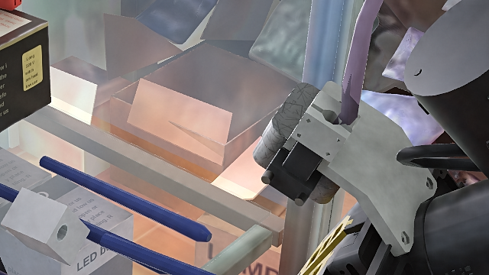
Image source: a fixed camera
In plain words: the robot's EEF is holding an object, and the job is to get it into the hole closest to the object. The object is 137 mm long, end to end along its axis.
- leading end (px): [103, 239]
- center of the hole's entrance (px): [62, 232]
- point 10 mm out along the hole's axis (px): [76, 238]
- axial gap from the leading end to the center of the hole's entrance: 26.3 mm
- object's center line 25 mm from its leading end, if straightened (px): [142, 256]
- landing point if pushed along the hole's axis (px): [64, 223]
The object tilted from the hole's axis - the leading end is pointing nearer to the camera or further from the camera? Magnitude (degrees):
nearer, 4°
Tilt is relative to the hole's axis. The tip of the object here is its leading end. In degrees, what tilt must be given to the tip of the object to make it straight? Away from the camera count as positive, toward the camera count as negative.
+4°
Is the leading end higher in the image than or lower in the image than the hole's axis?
higher
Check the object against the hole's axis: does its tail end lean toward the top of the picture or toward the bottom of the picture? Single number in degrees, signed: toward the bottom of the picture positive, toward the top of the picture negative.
-1
